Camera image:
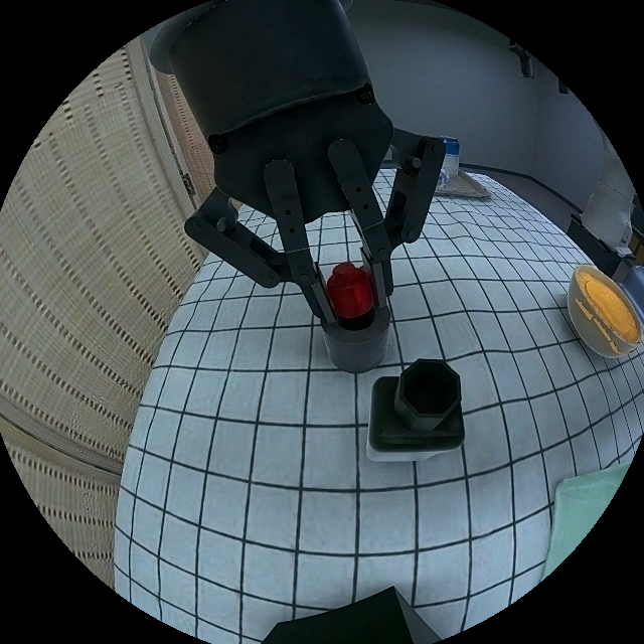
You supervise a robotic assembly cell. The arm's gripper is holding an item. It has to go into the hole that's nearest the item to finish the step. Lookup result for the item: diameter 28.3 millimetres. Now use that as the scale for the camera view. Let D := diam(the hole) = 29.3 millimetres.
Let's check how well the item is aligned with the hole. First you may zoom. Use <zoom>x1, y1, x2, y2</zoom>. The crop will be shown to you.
<zoom>310, 230, 420, 340</zoom>
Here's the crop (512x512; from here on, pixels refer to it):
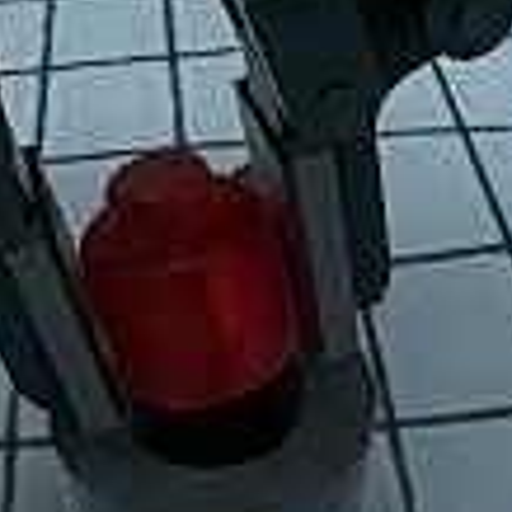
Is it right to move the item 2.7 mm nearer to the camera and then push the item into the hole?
Not yet. Swing the item's tail end 10 degrees to the right and 8 degrees nearer to the camera, pivoting on its bottom. Then make that move, and push it straight in.
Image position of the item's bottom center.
(206, 345)
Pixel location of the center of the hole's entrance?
(211, 392)
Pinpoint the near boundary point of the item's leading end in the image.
(208, 407)
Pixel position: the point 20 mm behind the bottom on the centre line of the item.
(173, 235)
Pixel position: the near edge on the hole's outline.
(216, 468)
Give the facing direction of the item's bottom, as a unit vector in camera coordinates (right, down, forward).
[0.31, 0.72, 0.62]
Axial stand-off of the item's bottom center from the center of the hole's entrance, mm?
7.6 mm
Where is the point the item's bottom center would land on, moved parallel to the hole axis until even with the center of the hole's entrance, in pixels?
(209, 379)
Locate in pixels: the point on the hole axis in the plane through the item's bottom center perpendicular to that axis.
(209, 358)
